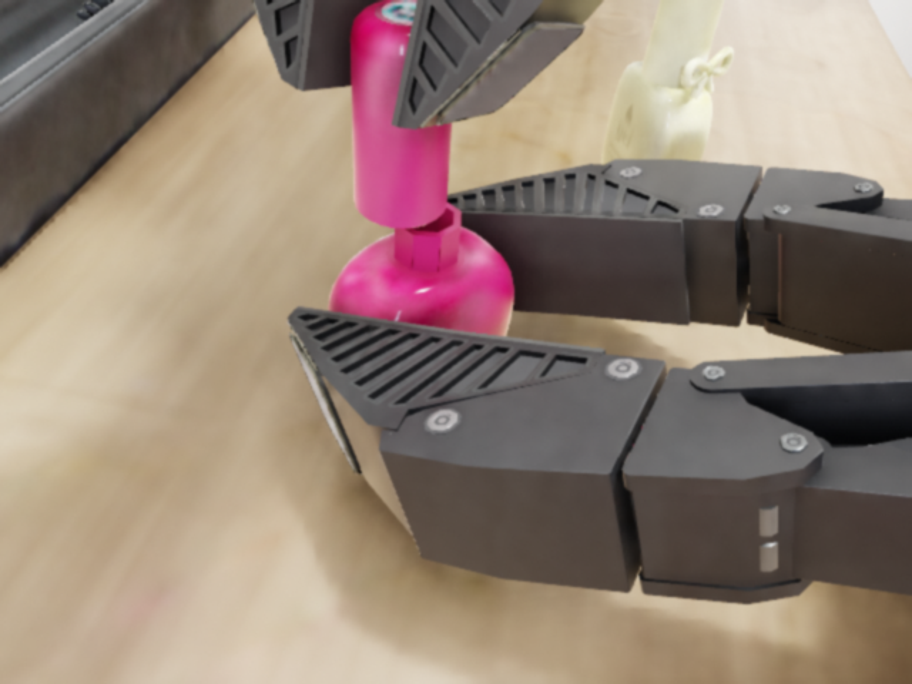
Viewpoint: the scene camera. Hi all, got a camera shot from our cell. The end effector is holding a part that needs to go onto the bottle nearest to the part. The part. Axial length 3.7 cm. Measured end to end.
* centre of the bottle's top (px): (428, 216)
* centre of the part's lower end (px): (400, 202)
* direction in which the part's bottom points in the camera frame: [-0.07, 0.70, 0.71]
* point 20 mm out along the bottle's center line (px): (433, 121)
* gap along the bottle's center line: 1.6 mm
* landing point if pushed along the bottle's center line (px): (400, 209)
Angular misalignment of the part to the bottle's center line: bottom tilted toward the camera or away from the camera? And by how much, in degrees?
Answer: 1 degree away
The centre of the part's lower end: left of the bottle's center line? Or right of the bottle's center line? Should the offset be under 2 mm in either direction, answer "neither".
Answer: left
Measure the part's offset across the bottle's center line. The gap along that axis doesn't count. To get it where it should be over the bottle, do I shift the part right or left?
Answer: right
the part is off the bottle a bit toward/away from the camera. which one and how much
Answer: away, 1.8 mm
